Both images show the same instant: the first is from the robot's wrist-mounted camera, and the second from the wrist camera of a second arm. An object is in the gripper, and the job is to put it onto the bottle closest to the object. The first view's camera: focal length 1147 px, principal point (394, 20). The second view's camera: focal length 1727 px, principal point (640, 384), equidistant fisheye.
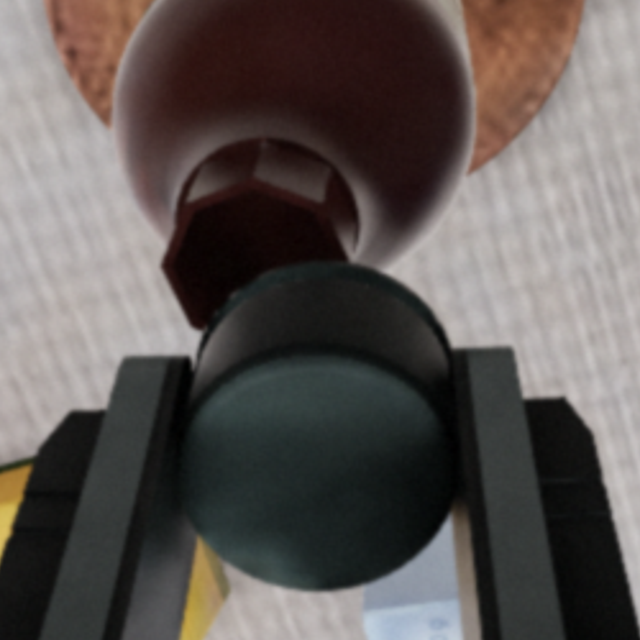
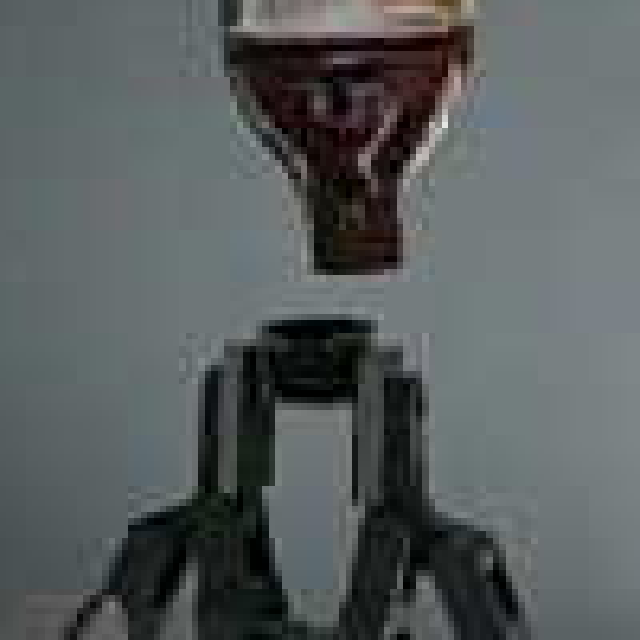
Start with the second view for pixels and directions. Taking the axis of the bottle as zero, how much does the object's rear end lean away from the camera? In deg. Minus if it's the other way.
-1
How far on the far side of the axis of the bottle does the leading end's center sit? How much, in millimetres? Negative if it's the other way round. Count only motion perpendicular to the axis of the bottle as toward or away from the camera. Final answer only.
-3.5
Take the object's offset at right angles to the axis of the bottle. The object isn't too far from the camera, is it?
No, it isn't.
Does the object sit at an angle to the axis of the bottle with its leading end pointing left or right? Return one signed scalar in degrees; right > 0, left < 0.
1
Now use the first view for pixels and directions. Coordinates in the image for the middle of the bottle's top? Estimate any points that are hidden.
(255, 266)
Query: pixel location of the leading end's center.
(325, 377)
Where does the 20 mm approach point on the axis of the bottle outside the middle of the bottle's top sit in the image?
(232, 351)
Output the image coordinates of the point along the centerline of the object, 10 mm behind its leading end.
(320, 431)
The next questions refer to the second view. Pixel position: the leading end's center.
(315, 327)
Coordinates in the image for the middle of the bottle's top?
(356, 266)
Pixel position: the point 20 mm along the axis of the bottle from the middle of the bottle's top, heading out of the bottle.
(360, 344)
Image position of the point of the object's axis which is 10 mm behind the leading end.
(317, 366)
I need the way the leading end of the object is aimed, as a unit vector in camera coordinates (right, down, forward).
[0.00, -0.97, -0.25]
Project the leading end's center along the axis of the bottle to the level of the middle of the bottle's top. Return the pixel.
(312, 271)
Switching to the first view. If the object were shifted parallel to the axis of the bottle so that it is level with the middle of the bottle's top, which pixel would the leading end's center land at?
(332, 315)
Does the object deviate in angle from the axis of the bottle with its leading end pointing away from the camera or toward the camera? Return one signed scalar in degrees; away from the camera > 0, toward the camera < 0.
-1
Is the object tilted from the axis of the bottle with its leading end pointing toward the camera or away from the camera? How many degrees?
1 degree toward
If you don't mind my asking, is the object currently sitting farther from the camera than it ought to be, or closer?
farther
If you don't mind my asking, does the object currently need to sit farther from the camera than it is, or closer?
closer
